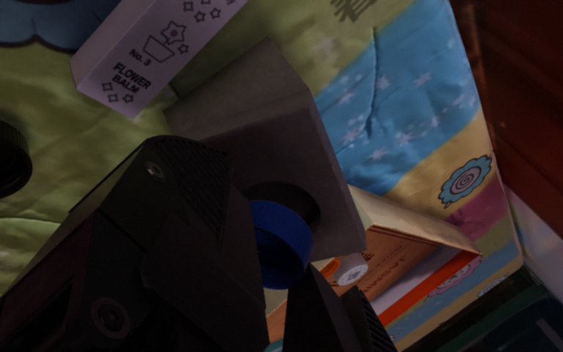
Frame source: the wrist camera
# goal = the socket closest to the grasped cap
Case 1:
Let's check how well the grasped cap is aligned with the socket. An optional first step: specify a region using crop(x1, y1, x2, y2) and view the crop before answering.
crop(170, 140, 340, 310)
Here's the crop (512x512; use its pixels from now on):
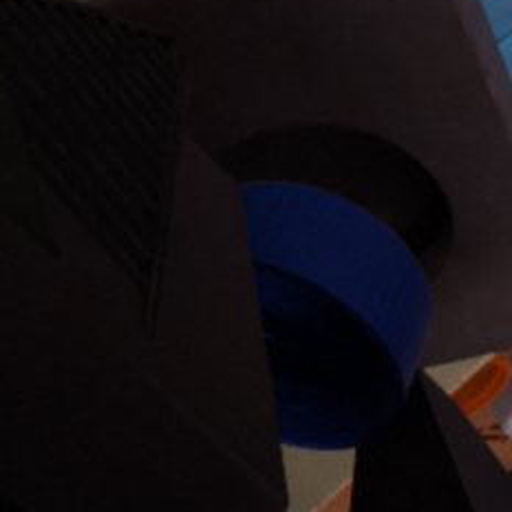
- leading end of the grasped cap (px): (313, 271)
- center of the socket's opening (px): (321, 228)
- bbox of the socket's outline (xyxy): [192, 122, 453, 322]
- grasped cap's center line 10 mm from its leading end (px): (282, 332)
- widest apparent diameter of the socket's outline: 262 px
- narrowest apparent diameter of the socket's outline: 197 px
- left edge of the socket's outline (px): (191, 210)
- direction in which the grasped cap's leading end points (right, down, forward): [0.34, -0.61, 0.71]
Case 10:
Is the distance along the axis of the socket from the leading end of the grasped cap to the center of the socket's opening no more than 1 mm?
no
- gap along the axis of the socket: 0.010 m
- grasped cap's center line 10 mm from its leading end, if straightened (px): (304, 331)
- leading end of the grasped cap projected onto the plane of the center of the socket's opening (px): (321, 216)
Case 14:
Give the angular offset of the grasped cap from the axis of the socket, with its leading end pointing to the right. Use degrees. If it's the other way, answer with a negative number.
14
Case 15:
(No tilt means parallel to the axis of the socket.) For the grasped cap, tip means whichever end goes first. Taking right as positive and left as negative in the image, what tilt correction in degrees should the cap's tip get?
-14°
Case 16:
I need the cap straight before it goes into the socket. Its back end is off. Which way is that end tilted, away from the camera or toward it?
Away from the camera.
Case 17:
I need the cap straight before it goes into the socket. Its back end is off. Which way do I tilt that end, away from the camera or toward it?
Toward the camera.
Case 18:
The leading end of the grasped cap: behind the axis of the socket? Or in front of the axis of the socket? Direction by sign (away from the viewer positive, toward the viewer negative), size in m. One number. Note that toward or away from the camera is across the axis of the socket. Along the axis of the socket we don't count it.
-0.002
